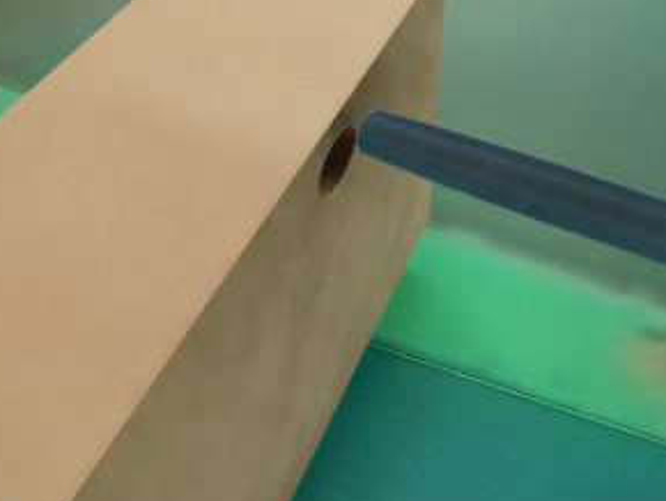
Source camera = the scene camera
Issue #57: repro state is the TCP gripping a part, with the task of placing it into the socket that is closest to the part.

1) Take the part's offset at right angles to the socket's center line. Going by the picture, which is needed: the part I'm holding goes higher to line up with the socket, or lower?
lower
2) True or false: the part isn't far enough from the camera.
True
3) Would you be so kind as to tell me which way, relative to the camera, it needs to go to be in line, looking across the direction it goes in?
Away from the camera
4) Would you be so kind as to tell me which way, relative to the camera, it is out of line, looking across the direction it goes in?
Toward the camera
